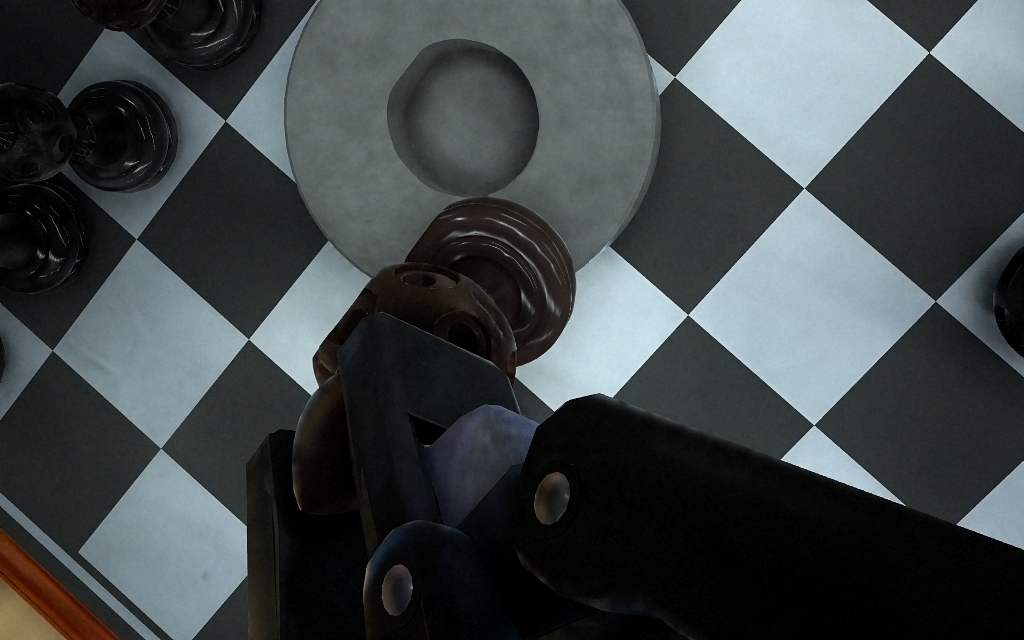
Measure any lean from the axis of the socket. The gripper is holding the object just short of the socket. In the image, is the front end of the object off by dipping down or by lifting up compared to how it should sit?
up
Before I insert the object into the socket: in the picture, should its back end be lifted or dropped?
Lifted
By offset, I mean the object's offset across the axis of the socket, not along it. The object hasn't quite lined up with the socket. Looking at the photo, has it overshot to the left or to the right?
It has overshot to the right.
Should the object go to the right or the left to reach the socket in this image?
The left
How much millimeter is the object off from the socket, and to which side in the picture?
11 mm to the right
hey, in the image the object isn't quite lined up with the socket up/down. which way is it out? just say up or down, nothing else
down
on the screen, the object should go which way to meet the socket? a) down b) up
b
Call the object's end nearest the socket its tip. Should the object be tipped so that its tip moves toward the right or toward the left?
Its tip should move toward the left.
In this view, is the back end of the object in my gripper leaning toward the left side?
Yes
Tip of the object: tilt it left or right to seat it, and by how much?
Left by 2.0°
